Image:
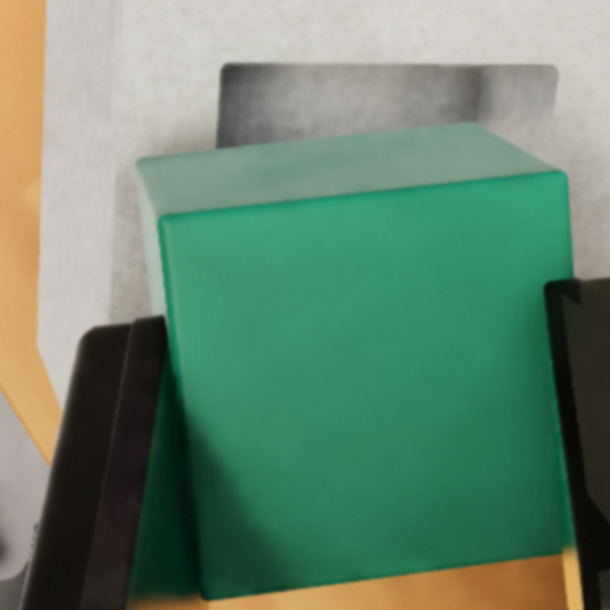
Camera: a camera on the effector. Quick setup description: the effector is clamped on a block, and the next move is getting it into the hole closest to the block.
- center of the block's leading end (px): (322, 304)
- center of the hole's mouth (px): (378, 229)
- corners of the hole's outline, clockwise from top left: (221, 62), (560, 64), (518, 377), (199, 391)
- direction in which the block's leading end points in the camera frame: [-0.14, -0.24, 0.96]
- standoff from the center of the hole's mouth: 5.5 mm
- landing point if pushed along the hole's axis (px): (305, 281)
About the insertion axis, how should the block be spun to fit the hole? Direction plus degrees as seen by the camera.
CW 7.8°
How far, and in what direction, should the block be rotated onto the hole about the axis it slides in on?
7.8 degrees clockwise
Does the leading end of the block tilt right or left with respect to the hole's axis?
right
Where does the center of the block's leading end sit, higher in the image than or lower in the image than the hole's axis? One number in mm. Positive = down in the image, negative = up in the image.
4.2
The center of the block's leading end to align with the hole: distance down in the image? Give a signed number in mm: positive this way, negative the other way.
-4.2
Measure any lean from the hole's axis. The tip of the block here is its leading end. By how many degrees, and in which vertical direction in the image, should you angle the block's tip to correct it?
10.8° up
